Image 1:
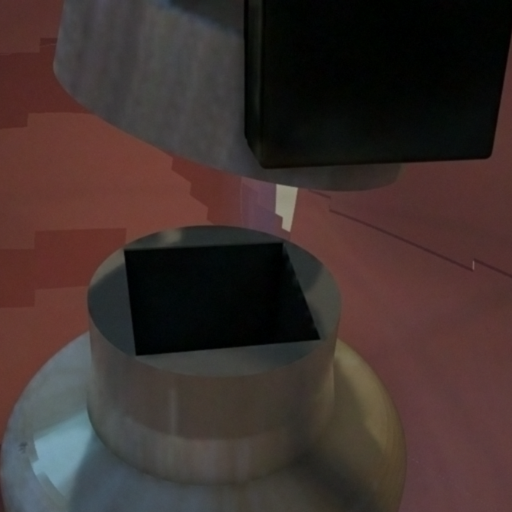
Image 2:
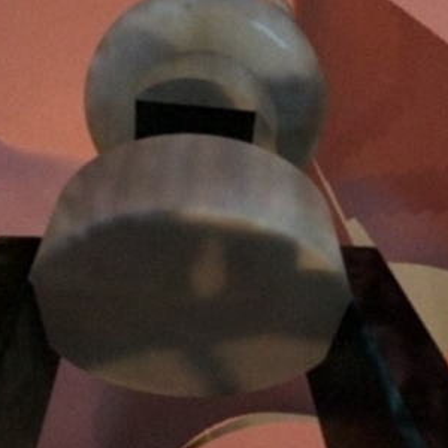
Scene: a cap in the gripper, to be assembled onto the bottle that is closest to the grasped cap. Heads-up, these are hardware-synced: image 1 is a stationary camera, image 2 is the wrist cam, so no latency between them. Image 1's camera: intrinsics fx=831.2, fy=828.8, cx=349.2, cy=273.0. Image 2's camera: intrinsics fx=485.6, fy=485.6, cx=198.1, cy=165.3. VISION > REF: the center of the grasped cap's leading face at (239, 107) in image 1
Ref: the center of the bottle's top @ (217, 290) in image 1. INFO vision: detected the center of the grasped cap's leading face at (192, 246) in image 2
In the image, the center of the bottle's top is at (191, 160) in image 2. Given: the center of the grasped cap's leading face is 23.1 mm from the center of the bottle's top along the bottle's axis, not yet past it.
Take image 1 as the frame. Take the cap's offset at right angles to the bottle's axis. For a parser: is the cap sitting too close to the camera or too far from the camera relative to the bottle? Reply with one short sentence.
It is too far from the camera.
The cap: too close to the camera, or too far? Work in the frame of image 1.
Too far
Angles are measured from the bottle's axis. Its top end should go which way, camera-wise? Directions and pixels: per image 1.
Toward the camera.
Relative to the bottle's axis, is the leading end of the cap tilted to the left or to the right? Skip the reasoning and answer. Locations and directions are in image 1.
left
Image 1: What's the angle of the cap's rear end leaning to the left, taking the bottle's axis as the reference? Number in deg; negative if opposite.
-13
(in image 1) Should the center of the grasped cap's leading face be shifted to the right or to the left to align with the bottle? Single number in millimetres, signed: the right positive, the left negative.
-1.6
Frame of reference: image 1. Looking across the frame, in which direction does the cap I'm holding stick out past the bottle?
To the right.
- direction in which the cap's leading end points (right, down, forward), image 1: [-0.32, 0.84, 0.43]
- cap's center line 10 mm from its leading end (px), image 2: (188, 308)
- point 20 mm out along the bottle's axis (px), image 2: (179, 220)
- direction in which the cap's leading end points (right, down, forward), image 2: [0.03, -0.64, 0.77]
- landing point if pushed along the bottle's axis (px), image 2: (203, 171)
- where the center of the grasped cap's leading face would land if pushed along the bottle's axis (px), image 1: (231, 278)
